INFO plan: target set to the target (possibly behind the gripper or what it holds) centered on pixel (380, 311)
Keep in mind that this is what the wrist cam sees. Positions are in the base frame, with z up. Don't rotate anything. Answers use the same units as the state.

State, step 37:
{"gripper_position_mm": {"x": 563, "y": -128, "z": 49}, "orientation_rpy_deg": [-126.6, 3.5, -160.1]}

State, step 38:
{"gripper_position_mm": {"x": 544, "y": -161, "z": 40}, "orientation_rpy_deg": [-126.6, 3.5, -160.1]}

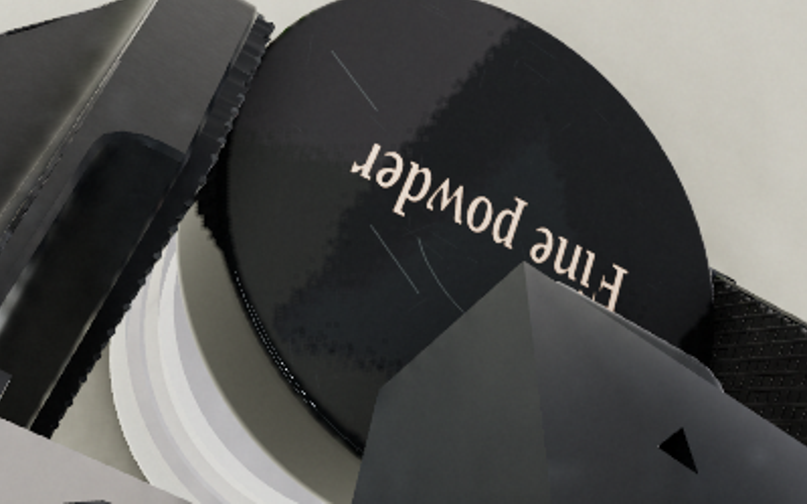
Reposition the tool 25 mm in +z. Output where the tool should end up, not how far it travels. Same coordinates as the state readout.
{"x": 544, "y": -161, "z": 65}

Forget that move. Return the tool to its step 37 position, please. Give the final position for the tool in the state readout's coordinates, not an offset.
{"x": 563, "y": -128, "z": 49}
